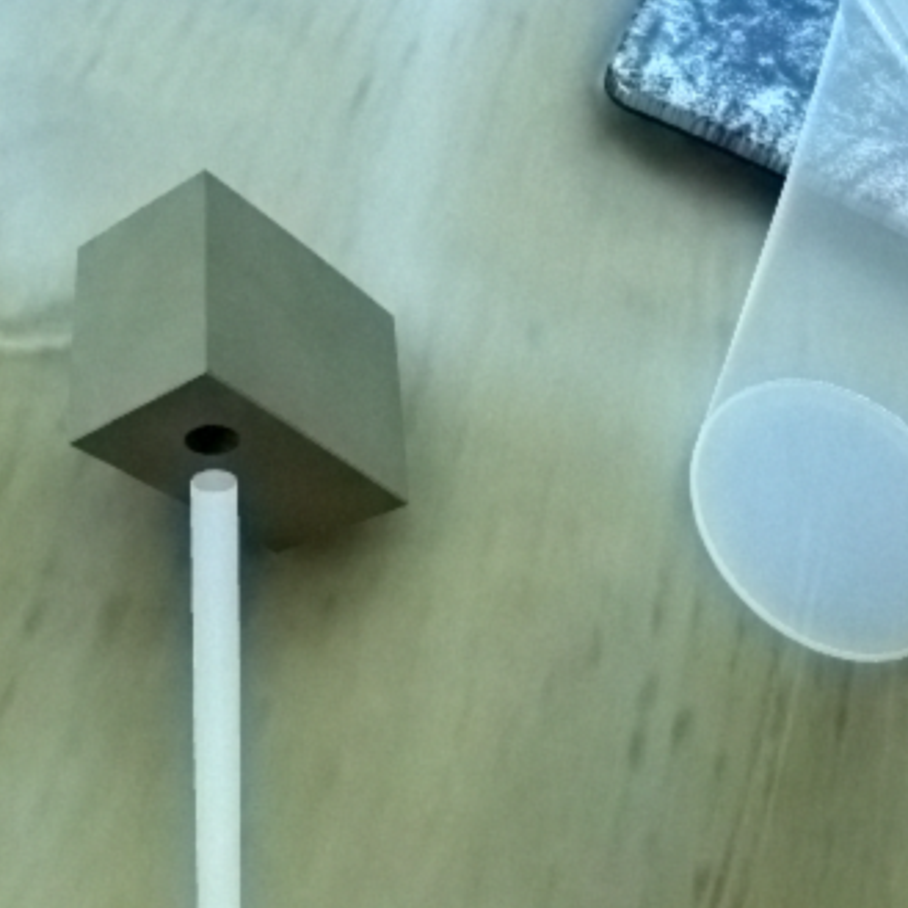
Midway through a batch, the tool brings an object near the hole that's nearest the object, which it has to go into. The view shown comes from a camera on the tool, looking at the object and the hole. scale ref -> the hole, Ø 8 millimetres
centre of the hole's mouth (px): (212, 440)
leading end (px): (214, 481)
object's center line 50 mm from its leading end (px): (218, 816)
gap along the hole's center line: 5.0 mm
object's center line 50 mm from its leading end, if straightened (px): (216, 816)
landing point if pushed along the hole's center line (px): (214, 451)
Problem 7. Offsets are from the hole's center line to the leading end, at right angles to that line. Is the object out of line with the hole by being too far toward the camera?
No
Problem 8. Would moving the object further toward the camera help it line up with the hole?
Yes
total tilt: 0°
